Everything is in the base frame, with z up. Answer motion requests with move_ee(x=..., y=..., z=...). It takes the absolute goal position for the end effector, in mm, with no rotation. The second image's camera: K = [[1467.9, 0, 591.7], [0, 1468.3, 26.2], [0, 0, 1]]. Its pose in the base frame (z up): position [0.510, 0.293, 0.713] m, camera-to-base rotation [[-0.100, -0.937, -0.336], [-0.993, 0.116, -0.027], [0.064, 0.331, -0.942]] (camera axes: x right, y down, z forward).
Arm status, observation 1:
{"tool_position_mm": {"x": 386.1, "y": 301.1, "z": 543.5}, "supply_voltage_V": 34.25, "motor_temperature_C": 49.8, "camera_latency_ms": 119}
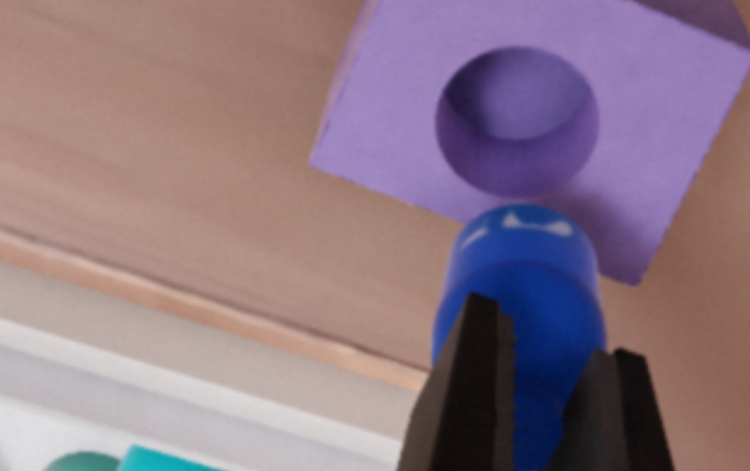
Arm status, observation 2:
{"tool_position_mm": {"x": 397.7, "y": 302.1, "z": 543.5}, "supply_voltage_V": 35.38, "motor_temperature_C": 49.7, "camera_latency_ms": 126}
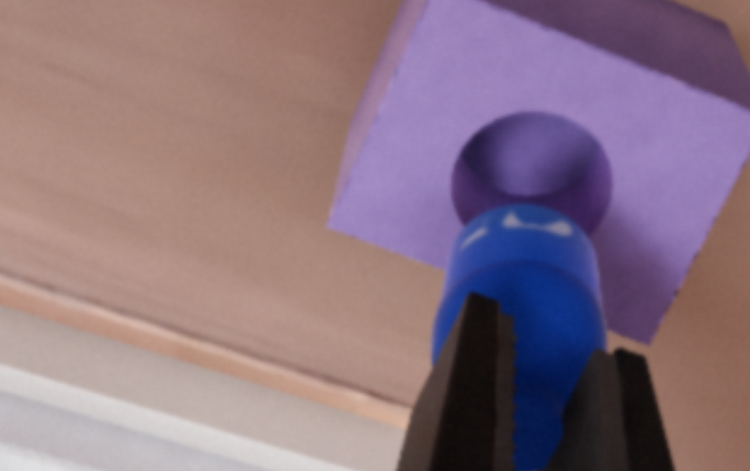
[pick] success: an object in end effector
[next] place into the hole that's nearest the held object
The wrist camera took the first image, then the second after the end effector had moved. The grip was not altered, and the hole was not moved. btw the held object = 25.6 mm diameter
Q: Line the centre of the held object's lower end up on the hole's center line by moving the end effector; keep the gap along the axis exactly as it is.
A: move_ee(x=402.8, y=299.5, z=543.5)
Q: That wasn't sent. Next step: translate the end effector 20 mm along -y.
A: move_ee(x=397.7, y=282.1, z=543.5)
